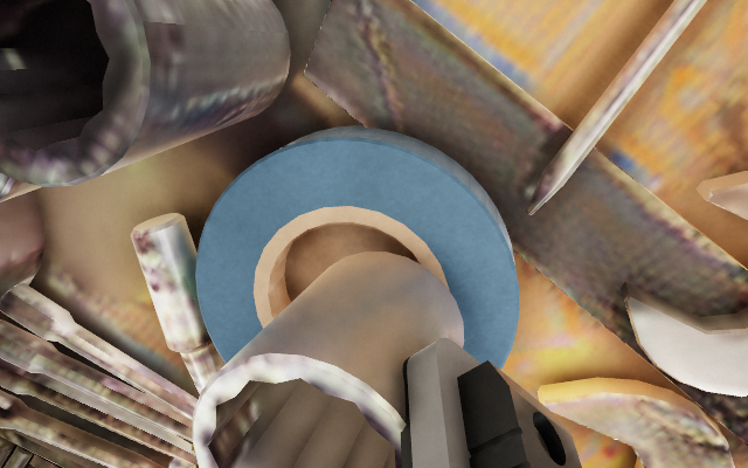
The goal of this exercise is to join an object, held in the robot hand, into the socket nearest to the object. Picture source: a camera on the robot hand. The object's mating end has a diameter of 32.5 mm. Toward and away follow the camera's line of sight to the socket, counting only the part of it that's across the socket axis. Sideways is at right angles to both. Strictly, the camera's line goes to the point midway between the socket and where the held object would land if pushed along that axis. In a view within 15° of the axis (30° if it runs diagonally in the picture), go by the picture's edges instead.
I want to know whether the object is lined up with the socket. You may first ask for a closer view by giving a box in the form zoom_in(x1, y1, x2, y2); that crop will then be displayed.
zoom_in(250, 78, 640, 468)
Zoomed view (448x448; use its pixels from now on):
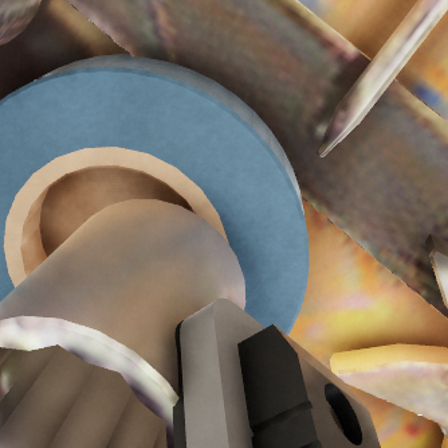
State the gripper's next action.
Tilt the object's tail end 5.9° right and 2.6° toward the camera, pivoting on its leading end. Move the object 8.2 mm left. Then push it straight in.
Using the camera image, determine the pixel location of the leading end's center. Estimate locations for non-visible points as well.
(152, 286)
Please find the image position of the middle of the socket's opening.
(113, 258)
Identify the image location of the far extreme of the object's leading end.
(123, 355)
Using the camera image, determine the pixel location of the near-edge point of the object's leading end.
(185, 207)
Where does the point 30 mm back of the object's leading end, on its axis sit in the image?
(91, 394)
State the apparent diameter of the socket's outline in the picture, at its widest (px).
195 px
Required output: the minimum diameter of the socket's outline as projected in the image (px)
173 px
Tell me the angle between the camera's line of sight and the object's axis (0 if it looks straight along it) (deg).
32.4°
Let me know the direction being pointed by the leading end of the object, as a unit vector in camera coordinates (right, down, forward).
[0.28, -0.32, 0.91]
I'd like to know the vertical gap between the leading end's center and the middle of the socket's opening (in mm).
3.8 mm
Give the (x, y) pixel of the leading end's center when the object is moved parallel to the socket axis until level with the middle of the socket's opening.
(156, 275)
